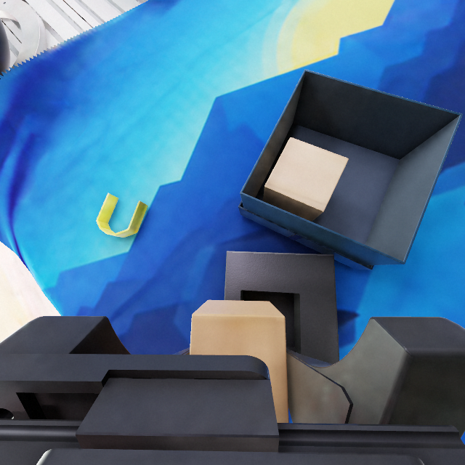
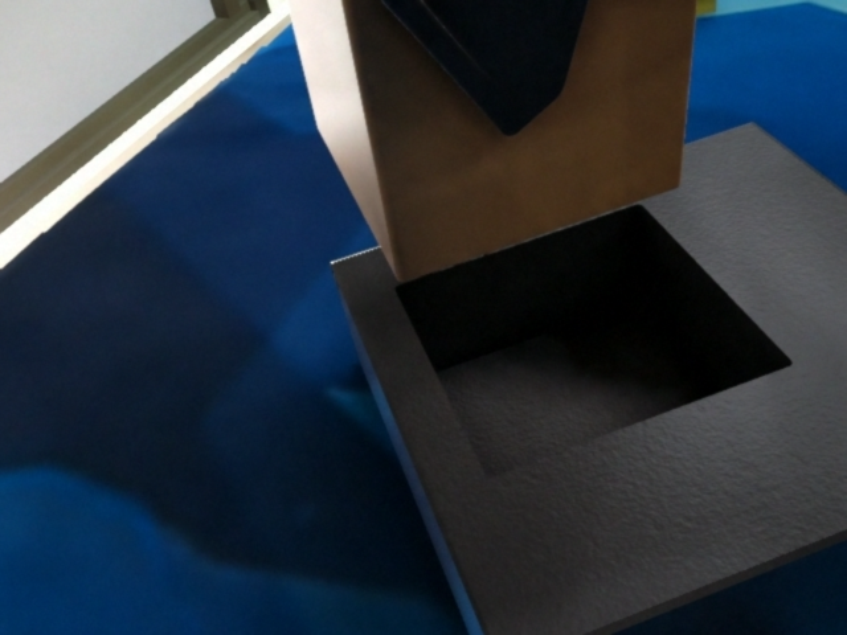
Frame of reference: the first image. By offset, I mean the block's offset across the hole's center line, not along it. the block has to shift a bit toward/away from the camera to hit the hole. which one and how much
toward, 4.8 mm

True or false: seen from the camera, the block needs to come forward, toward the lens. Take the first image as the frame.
True

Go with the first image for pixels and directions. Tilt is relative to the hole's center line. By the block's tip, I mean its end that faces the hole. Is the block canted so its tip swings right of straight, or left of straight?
Left

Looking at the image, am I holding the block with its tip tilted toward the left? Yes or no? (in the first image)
Yes

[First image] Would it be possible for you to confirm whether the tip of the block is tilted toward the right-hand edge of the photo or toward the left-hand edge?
It is tilted toward the left-hand edge.

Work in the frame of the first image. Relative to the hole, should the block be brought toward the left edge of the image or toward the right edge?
It should be brought toward the right edge.

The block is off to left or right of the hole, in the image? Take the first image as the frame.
Left

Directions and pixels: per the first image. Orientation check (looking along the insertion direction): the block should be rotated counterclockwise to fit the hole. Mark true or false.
False
